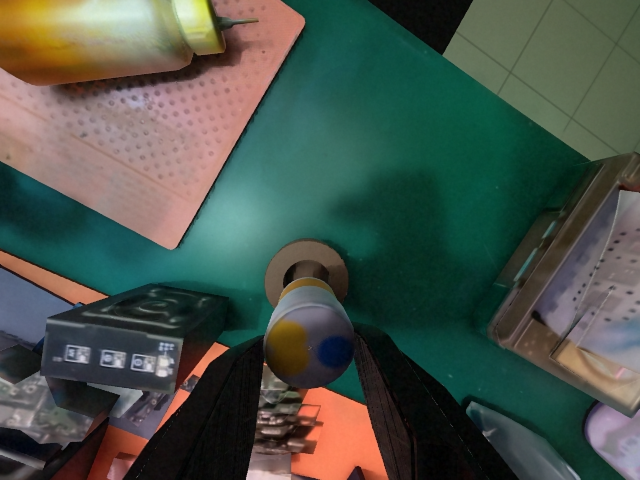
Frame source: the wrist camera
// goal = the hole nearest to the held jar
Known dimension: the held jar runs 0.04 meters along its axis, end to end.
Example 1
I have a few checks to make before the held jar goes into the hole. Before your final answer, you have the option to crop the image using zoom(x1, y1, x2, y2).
zoom(220, 240, 360, 380)
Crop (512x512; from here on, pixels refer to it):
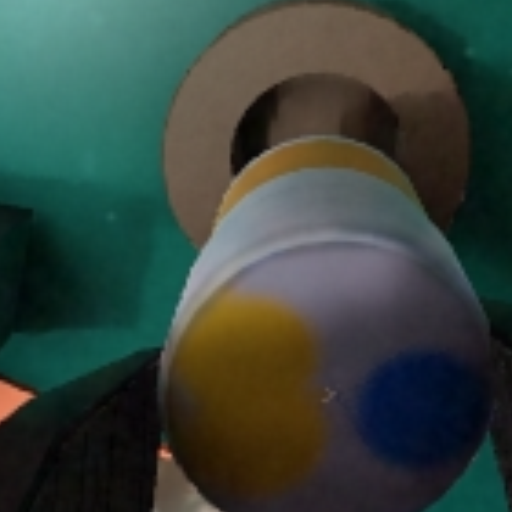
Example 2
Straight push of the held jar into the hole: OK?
No. Move the held jar 3.7 mm toward the camera. Then guide it straight in.
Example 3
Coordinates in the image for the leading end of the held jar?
(320, 231)
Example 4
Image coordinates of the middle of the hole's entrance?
(319, 156)
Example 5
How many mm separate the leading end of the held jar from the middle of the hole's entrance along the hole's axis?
25.0 mm
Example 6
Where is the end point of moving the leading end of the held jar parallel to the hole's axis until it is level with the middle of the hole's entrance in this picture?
(319, 175)
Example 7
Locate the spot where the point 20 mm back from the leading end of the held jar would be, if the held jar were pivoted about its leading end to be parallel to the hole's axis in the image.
(321, 300)
